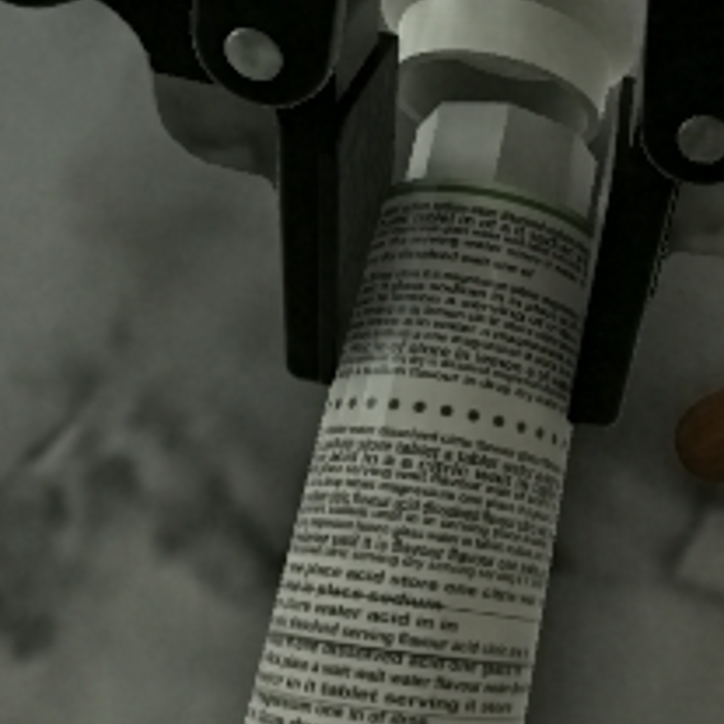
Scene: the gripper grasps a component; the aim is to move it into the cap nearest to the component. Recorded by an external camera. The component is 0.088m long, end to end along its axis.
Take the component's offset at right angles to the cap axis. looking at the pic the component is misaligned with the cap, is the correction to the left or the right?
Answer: to the left
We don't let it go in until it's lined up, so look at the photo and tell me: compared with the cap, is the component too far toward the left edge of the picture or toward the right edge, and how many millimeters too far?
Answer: Toward the right edge, 2.7 mm
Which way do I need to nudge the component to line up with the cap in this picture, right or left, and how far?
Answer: Left, 2.7 mm
